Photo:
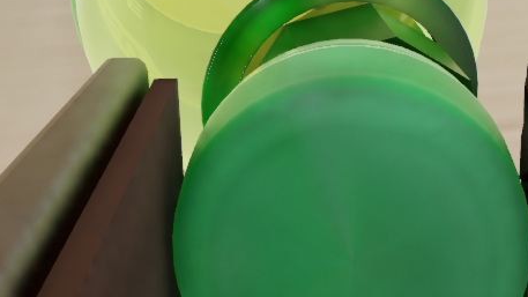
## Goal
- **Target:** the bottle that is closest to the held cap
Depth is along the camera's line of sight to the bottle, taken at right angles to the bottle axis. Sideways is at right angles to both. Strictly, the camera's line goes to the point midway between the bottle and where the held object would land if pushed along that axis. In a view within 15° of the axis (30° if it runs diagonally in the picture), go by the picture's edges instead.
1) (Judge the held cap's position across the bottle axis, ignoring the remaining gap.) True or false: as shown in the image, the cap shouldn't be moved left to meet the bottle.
True

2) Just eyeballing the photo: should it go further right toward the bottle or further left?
It should go further right.

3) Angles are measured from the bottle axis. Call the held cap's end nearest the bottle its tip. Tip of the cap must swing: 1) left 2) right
1

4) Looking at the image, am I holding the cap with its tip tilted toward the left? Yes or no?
No

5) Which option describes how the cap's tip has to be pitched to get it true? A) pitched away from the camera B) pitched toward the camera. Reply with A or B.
B
